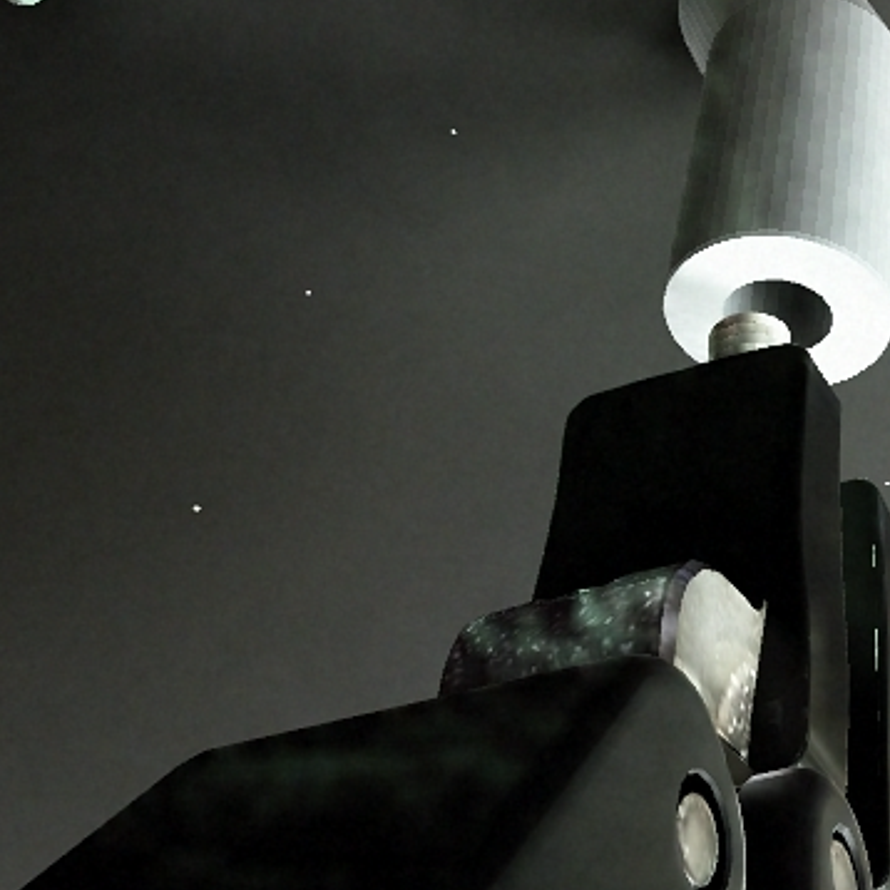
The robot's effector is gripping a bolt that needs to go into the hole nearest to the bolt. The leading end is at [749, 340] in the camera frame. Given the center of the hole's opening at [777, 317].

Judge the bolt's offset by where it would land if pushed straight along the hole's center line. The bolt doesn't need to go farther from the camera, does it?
Yes, it does.
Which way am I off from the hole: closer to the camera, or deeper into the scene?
Closer to the camera.
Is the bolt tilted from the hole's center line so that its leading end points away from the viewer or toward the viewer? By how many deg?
away, 2°
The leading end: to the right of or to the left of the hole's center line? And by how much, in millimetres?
left, 2.3 mm
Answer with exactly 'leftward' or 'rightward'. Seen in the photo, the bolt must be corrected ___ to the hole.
rightward
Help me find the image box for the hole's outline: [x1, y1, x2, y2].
[722, 278, 833, 353]
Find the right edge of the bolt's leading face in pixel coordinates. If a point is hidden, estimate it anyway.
[790, 342]
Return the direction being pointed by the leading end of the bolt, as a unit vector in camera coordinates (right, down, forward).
[0.00, -0.72, 0.70]
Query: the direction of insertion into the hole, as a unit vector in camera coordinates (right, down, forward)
[0.11, -0.74, 0.67]
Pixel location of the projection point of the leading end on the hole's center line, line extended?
[773, 357]
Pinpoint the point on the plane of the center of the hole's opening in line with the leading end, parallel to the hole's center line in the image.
[754, 300]
